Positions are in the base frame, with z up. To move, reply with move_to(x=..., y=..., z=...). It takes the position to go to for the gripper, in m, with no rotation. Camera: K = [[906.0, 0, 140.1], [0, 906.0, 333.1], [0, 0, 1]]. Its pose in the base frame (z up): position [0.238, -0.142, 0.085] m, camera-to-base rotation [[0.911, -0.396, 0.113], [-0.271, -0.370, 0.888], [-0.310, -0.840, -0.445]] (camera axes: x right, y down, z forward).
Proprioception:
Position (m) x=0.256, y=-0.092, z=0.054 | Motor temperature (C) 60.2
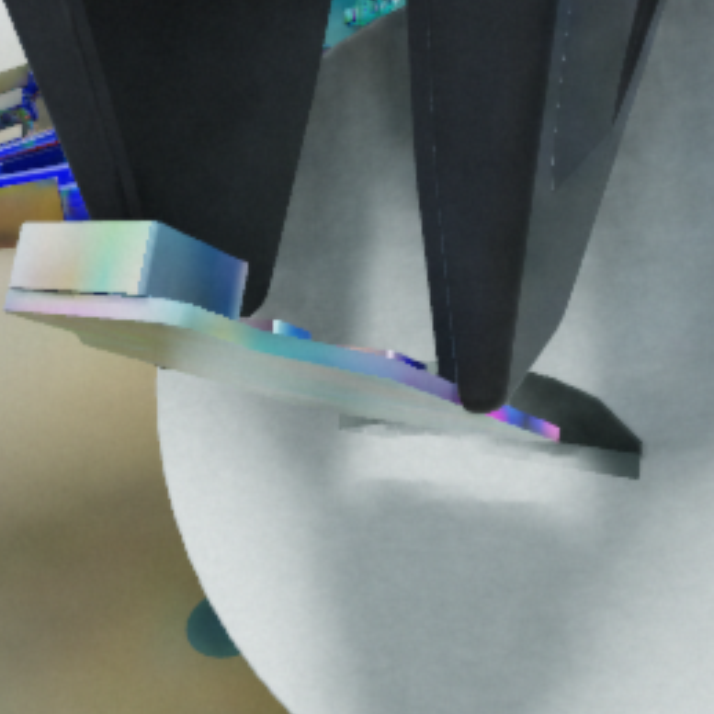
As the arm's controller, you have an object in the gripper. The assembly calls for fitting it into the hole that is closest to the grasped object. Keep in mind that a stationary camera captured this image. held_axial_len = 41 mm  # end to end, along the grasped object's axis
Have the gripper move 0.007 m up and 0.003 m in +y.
move_to(x=0.256, y=-0.089, z=0.061)
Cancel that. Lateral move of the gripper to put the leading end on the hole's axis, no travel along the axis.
move_to(x=0.256, y=-0.092, z=0.054)
